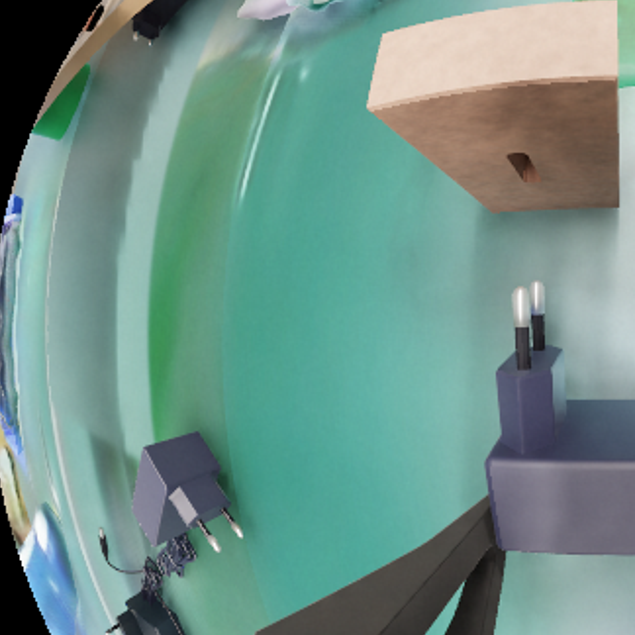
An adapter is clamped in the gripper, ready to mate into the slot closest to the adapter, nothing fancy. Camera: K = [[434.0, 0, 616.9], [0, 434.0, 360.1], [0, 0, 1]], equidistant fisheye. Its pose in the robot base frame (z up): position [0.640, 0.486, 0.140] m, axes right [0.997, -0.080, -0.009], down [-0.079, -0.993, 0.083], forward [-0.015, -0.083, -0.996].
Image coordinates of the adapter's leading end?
(529, 283)

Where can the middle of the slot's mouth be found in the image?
(525, 169)

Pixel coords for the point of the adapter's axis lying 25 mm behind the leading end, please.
(533, 380)

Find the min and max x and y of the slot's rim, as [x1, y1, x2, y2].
[506, 152, 541, 183]

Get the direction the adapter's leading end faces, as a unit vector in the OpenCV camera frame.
[0.00, -0.97, -0.26]

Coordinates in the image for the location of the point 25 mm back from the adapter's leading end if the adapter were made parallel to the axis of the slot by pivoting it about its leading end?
(530, 384)

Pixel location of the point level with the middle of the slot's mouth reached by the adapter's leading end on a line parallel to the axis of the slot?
(531, 163)

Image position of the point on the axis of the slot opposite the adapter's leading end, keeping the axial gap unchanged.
(523, 285)

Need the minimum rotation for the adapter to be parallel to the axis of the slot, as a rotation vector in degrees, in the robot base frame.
[-10, 1, 0]

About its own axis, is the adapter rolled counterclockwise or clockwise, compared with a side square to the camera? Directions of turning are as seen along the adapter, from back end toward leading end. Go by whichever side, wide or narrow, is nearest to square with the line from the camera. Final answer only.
Counterclockwise

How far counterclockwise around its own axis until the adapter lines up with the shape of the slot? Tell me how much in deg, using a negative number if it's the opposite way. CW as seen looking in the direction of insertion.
0

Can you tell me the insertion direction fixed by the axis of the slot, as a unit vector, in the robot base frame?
[0.07, 1.00, 0.00]

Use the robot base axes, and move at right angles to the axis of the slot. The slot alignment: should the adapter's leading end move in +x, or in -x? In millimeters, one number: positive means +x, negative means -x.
-2.5

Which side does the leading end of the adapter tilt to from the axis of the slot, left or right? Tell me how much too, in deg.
2 degrees left

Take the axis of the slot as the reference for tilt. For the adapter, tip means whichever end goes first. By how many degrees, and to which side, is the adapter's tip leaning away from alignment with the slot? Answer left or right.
2 degrees, left

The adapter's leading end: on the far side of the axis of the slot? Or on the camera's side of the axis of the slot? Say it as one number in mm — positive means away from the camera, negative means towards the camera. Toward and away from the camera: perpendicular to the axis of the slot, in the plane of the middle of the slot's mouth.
-4.6

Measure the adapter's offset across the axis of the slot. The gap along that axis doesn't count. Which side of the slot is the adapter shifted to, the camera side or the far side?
The camera side, 4.6 mm.

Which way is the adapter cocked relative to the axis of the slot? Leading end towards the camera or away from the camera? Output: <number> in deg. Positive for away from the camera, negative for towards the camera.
-10
